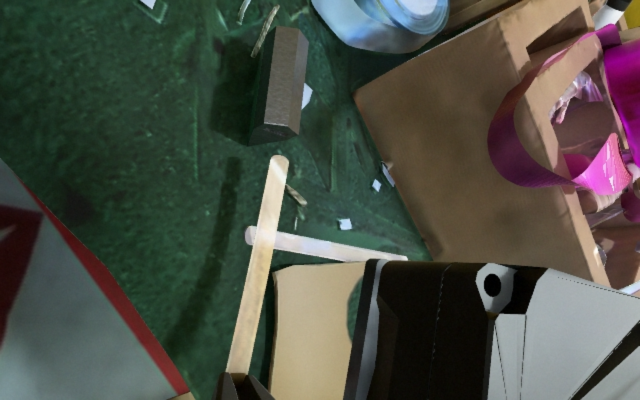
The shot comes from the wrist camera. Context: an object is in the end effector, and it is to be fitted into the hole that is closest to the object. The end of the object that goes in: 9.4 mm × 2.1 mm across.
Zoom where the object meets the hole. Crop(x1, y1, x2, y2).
crop(210, 100, 330, 220)
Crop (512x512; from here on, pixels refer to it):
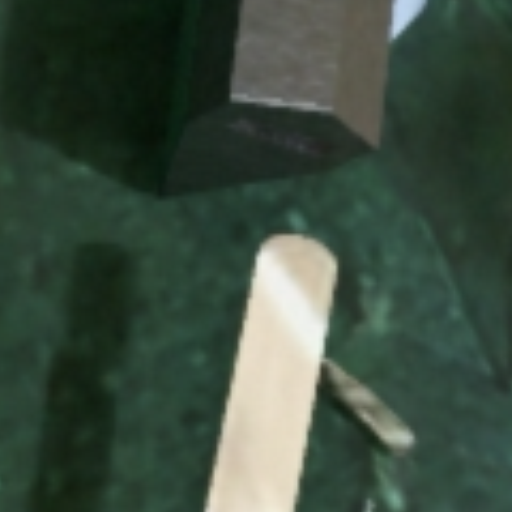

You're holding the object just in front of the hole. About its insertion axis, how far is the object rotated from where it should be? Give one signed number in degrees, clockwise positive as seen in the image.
-23°

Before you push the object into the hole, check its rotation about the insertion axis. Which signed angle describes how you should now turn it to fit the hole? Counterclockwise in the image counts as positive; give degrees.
-23°

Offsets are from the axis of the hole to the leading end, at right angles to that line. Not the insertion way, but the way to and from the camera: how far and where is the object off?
3.0 mm too far from the camera

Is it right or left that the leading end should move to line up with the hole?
left

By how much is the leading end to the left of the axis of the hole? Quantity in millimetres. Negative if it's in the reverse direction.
-3.6
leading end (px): (301,239)
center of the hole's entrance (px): (281,137)
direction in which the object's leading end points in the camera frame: [0.17, -0.95, 0.26]
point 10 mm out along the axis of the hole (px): (271,223)
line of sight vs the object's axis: 70 deg
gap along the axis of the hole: 10.4 mm
